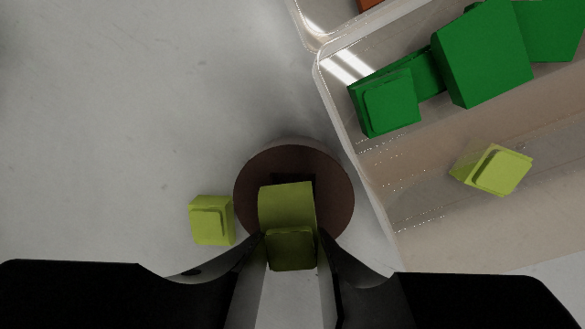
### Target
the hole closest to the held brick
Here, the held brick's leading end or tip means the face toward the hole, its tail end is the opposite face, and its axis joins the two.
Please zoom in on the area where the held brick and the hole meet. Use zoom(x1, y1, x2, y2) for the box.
zoom(240, 140, 370, 270)
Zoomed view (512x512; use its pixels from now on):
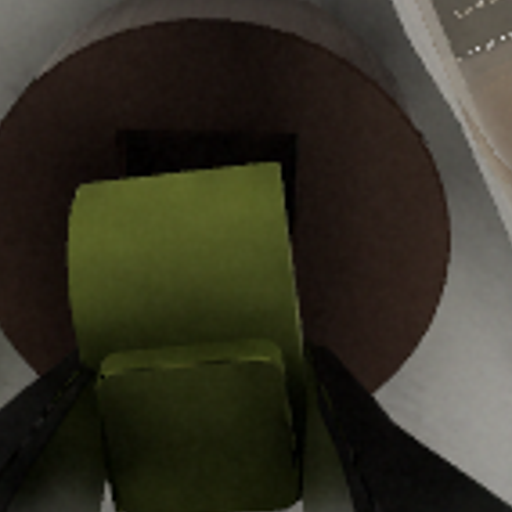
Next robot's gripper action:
Twist the held brick 8.8 degrees clockwise, as seen from its tail end. Shift the held brick 1 mm further from the camera. Then guide it straight in.
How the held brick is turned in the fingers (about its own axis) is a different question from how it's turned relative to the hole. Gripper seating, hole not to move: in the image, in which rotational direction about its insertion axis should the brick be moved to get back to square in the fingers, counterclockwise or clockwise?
Clockwise
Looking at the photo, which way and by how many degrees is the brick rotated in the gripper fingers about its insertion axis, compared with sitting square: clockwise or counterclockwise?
counterclockwise, 8.0°
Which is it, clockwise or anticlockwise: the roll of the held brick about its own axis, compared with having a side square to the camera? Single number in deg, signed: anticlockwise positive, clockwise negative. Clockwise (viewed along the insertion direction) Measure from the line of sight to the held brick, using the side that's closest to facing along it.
13.9
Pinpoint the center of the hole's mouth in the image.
(206, 252)
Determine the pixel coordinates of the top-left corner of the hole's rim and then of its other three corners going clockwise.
(115, 127), (300, 133), (290, 367), (122, 359)
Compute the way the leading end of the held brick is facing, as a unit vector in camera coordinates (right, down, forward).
[0.05, -0.31, 0.95]
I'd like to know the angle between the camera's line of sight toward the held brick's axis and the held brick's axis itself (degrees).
31.6 degrees
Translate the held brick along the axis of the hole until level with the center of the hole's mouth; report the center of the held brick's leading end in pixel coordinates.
(207, 249)
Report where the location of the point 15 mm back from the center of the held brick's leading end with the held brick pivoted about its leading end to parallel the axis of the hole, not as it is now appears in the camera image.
(193, 360)
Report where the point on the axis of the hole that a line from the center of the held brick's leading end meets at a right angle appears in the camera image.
(199, 309)
